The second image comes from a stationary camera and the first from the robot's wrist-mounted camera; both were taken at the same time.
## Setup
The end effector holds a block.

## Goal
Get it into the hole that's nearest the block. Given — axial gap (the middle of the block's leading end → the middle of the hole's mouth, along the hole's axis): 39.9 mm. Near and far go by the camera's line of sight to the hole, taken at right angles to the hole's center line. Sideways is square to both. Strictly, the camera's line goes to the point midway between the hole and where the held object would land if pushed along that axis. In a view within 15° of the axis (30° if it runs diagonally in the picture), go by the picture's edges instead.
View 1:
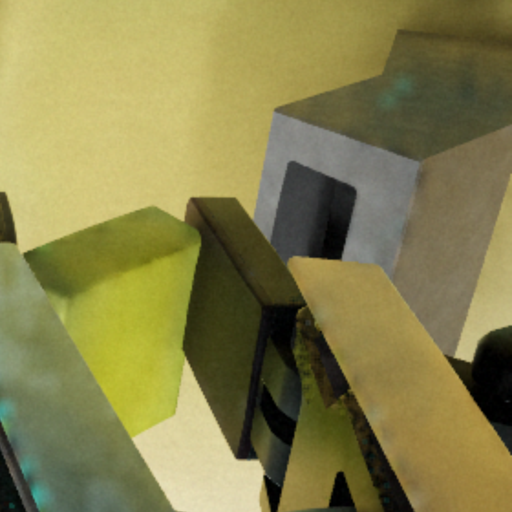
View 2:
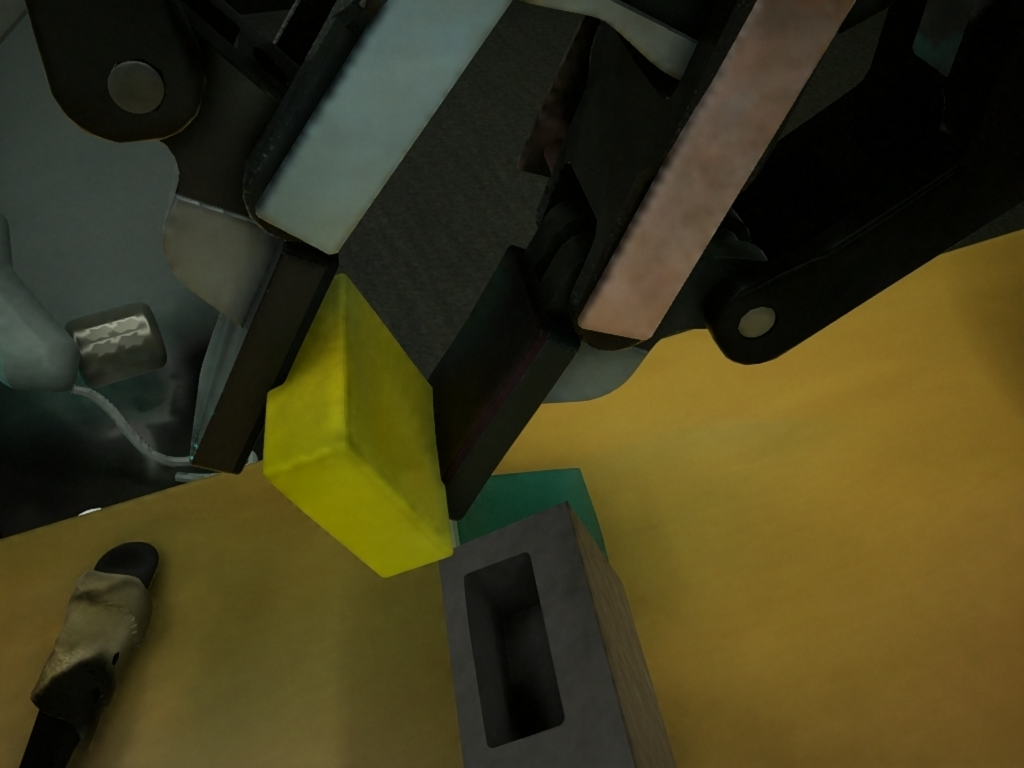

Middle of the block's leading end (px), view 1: x=166, y=310
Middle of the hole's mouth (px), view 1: x=301, y=265
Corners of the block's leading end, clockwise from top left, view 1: x=151, y=200, x=214, y=231, x=180, y=414, x=124, y=379
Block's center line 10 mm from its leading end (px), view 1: x=119, y=332
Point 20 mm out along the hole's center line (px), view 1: x=227, y=298
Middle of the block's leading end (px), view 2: x=413, y=483
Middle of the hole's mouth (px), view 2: x=509, y=643
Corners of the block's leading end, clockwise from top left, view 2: x=375, y=418, x=439, y=392, x=458, y=559, x=383, y=587
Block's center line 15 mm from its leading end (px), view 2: x=361, y=425
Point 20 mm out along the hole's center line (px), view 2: x=457, y=587
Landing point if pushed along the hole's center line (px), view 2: x=520, y=608
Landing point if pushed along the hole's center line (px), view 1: x=324, y=242
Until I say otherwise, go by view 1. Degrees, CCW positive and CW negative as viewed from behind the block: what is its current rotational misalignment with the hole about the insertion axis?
-2°
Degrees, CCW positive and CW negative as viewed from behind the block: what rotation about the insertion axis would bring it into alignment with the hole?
2°
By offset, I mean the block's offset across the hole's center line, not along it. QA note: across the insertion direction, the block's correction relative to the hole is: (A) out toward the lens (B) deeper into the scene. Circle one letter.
B
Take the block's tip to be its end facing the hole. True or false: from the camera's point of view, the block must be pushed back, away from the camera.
True
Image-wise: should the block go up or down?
Down
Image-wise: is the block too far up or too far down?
Too far up
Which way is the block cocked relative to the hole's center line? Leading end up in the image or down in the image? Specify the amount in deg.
2° up
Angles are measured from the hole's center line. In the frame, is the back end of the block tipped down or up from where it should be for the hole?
down
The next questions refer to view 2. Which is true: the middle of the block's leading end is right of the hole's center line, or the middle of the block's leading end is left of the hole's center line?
Right
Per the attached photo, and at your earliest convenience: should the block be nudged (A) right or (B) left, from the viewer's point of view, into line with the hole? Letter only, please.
B
